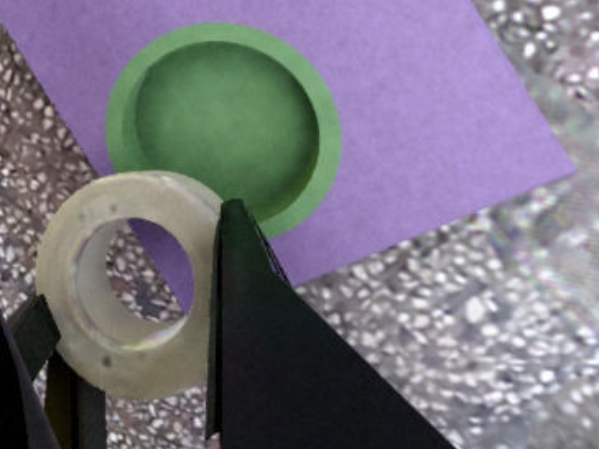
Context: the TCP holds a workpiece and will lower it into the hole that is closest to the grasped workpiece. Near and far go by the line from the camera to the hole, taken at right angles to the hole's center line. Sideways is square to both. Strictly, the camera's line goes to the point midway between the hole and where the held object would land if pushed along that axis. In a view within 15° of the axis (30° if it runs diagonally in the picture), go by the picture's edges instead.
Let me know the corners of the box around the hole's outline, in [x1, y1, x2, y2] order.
[122, 41, 319, 227]
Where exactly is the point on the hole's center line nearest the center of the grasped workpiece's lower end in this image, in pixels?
(209, 151)
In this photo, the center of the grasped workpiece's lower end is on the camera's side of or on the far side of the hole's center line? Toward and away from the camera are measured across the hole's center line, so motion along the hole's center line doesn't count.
far side
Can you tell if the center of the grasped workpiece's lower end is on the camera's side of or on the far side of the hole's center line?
far side
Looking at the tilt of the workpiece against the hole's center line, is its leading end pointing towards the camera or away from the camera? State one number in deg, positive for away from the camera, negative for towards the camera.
+18
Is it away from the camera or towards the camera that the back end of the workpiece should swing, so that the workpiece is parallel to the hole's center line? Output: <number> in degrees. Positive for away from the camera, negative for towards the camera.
+18
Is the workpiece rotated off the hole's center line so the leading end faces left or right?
right
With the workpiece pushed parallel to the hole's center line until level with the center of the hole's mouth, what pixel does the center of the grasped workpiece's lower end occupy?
(166, 243)
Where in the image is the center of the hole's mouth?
(215, 137)
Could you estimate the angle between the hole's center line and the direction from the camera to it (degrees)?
20 deg
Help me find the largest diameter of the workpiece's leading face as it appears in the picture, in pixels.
197 px
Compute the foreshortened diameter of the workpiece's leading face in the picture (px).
178 px
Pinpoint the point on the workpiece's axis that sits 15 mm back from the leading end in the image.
(136, 279)
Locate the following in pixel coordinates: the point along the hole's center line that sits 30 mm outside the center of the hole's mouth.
(190, 192)
